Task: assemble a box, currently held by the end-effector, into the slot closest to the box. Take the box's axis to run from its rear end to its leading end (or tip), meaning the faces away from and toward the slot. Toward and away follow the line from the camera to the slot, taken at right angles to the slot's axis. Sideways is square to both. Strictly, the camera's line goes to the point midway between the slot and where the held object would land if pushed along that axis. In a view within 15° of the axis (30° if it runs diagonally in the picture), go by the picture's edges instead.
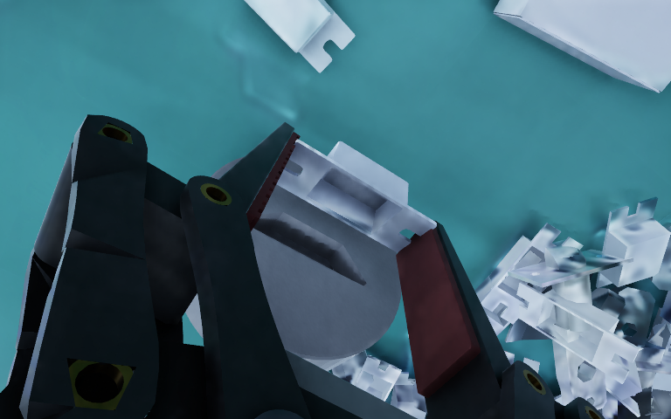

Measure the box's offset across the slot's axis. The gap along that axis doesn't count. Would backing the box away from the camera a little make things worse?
Yes
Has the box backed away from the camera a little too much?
Yes
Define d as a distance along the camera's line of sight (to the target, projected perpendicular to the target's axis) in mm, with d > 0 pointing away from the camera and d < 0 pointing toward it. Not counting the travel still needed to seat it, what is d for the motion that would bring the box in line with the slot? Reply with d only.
-7
